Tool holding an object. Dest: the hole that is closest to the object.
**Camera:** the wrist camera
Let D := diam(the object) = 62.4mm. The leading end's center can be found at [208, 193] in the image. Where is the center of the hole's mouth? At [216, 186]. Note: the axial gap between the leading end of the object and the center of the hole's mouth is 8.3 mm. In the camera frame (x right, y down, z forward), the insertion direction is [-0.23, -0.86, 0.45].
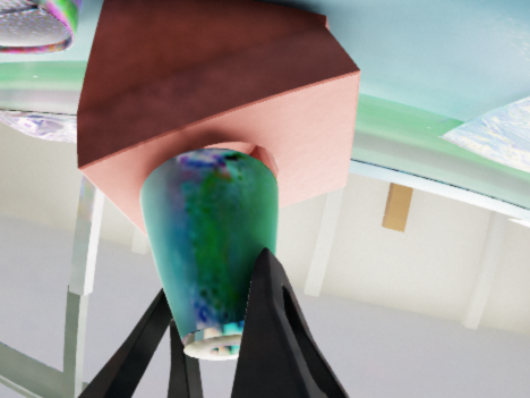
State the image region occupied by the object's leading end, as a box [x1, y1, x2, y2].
[144, 145, 273, 229]
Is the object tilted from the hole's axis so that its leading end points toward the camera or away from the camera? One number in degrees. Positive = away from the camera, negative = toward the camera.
9
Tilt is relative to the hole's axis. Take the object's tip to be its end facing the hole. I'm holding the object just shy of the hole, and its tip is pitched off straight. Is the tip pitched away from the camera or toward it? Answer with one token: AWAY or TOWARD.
AWAY
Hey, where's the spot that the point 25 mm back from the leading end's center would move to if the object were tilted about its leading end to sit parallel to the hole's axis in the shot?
[222, 241]
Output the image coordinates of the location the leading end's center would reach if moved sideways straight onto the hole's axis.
[220, 200]
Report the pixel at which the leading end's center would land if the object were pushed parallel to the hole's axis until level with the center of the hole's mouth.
[204, 178]
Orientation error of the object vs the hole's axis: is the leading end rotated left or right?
right
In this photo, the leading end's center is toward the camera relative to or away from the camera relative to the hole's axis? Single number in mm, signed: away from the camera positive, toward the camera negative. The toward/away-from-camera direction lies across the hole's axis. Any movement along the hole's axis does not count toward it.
-9.2
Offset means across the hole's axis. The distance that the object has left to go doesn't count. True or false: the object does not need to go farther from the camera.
False
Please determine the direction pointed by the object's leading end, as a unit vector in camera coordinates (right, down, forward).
[-0.07, -0.82, 0.57]
